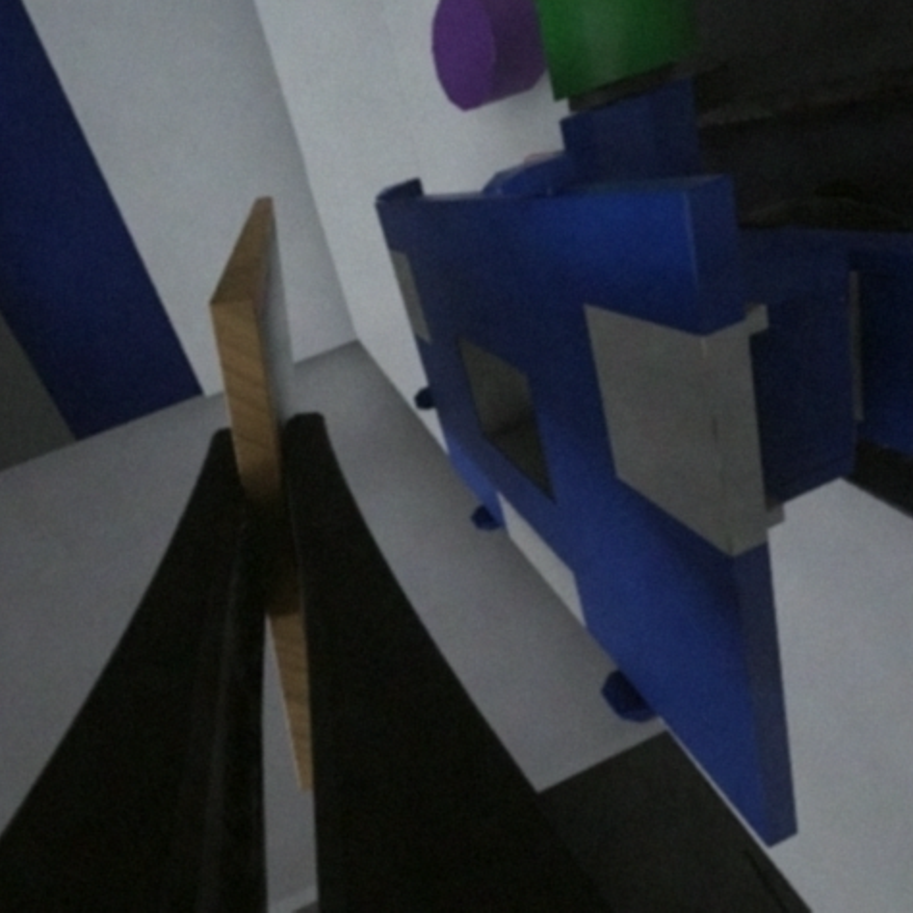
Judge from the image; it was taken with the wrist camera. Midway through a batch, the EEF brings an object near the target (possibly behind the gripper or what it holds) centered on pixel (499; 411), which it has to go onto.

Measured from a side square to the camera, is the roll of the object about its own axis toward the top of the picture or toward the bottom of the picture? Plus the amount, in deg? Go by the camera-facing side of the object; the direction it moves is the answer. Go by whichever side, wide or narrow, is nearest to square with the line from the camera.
down, 34.0 deg
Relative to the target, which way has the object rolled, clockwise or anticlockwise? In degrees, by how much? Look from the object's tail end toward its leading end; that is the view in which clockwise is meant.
clockwise, 6.6 deg
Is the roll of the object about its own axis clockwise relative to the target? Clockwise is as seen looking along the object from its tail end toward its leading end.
yes
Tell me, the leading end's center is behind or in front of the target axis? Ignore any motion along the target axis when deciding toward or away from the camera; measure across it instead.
behind
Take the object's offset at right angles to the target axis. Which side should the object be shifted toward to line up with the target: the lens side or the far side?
the lens side
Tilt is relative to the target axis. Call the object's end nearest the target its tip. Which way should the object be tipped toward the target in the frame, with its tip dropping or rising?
rising
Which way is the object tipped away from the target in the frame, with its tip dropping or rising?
dropping
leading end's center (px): (293, 414)
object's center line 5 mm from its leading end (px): (275, 416)
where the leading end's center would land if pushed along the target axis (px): (452, 351)
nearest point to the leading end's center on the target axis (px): (316, 486)
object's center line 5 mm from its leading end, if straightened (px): (276, 420)
